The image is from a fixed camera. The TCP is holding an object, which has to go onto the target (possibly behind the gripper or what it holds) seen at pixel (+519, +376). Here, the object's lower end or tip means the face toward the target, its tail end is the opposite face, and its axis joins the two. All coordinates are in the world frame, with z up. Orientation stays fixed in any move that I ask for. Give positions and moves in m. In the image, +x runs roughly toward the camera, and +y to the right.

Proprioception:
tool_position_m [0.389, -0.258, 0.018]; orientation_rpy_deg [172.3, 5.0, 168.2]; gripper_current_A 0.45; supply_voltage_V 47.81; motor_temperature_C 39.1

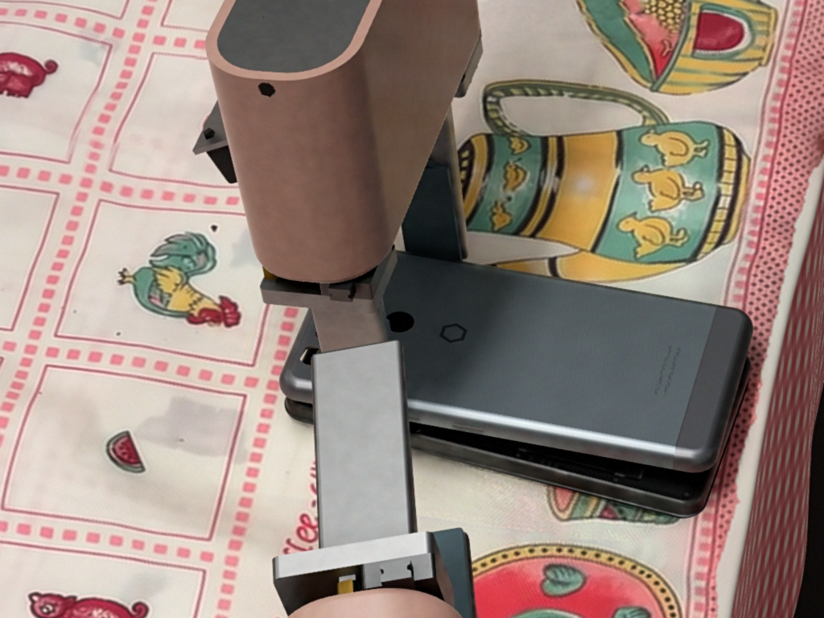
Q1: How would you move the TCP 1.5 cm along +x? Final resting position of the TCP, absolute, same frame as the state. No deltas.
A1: [0.404, -0.258, 0.018]

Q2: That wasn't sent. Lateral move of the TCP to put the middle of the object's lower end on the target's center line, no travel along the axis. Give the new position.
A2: [0.390, -0.257, 0.018]
